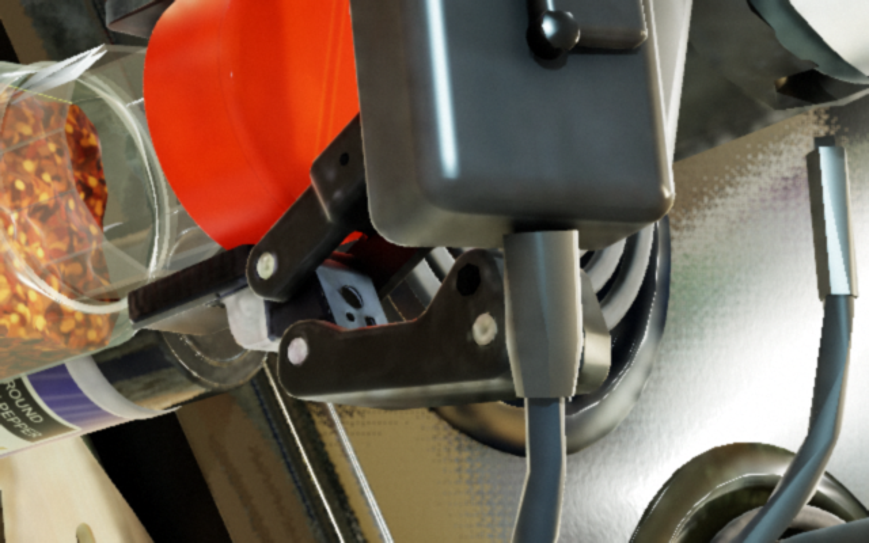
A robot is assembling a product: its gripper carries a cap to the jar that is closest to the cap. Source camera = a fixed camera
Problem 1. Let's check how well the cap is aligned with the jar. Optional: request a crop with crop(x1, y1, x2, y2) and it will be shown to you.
crop(0, 0, 420, 420)
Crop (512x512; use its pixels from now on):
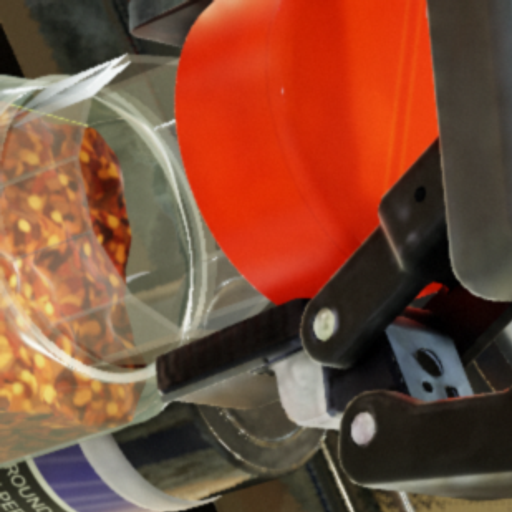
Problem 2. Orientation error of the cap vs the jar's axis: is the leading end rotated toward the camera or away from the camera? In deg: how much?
0°
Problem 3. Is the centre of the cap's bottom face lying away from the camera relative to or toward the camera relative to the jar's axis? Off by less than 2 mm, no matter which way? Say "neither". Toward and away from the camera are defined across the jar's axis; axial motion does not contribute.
toward
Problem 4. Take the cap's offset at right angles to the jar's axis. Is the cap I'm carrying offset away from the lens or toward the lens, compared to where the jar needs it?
It's offset toward the lens.
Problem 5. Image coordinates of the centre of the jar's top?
[182, 195]
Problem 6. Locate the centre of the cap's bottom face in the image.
[297, 154]
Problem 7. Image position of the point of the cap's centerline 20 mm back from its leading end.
[390, 120]
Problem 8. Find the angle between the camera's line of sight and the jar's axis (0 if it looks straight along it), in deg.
50°
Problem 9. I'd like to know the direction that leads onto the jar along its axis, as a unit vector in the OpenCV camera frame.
[-0.78, 0.24, 0.58]
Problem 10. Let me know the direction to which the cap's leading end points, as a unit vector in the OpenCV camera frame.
[-0.78, 0.24, 0.58]
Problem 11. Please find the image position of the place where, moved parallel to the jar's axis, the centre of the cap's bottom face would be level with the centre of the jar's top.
[171, 200]
